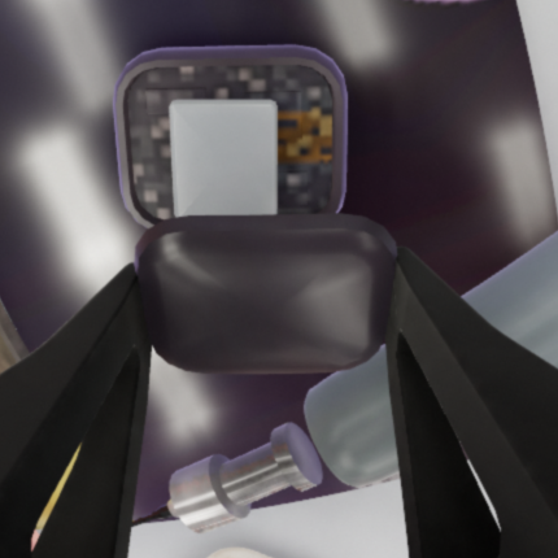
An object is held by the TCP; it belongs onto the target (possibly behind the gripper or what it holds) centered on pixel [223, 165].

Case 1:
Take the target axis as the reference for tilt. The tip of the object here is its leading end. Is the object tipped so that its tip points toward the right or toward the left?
Its tip points toward the left.

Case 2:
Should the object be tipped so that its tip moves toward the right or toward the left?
Its tip should move toward the right.

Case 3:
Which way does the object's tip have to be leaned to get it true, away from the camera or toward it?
Away

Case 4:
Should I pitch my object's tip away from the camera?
Yes.

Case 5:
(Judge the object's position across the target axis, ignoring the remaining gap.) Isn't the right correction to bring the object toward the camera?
Yes

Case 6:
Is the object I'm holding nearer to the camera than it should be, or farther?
It's farther than it should be.

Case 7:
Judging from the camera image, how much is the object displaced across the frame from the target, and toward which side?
11 mm toward the right

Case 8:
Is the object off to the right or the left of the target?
It's off to the right.
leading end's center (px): (266, 296)
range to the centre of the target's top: 12.3 cm
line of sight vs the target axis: 20 degrees
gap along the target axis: 19 mm
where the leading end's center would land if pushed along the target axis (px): (268, 246)
